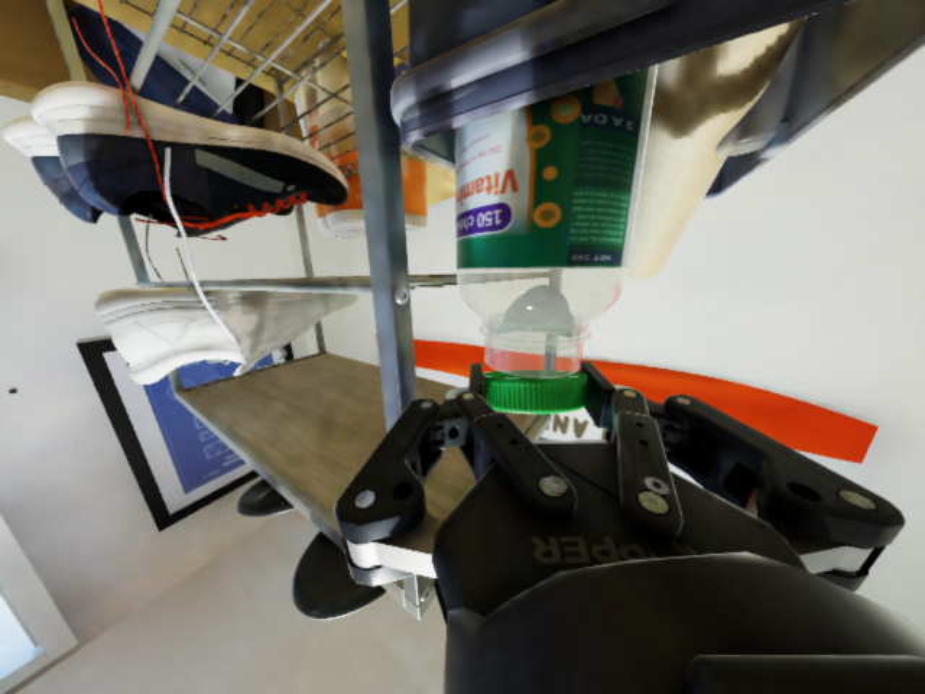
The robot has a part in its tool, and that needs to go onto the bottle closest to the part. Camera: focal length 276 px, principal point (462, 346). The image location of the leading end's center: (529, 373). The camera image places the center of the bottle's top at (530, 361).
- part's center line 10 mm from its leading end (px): (530, 391)
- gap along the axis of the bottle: 9.2 mm
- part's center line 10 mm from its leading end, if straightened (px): (529, 389)
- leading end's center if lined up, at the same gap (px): (529, 377)
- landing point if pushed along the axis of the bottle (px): (530, 358)

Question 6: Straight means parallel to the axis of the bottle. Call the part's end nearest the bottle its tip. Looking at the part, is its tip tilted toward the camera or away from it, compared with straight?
away

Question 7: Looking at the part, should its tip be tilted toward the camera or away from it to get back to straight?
toward

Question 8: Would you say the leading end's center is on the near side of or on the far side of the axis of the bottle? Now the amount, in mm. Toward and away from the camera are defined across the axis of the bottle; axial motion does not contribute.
Can't tell exactly from this view: somewhere between 2.0 mm to the near side and 9.0 mm to the far side. A closer look or another angle would help.

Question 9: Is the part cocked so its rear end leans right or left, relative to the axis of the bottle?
right

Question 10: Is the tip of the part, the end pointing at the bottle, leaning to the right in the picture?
No
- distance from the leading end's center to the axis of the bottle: 5.8 mm
